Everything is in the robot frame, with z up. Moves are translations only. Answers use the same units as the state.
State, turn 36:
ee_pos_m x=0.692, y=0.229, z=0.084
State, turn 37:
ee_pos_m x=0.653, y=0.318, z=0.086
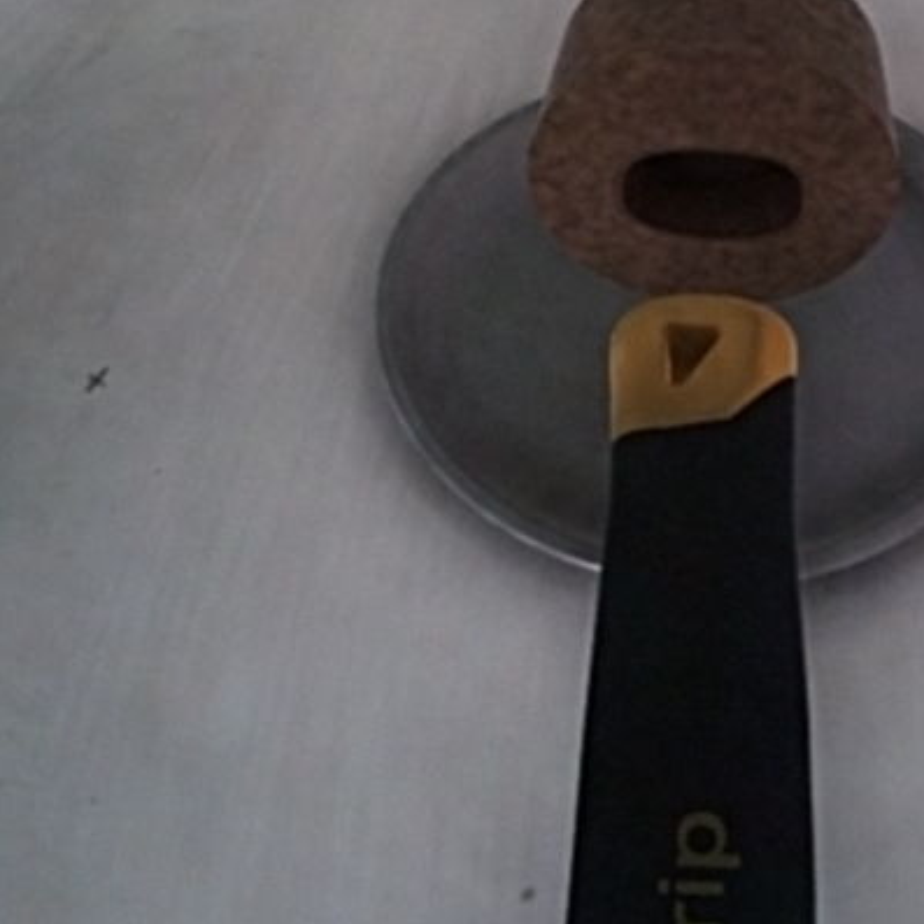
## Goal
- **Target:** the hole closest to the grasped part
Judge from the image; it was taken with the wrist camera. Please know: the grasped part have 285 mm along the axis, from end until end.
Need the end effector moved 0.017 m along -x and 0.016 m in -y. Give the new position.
x=0.636, y=0.302, z=0.086
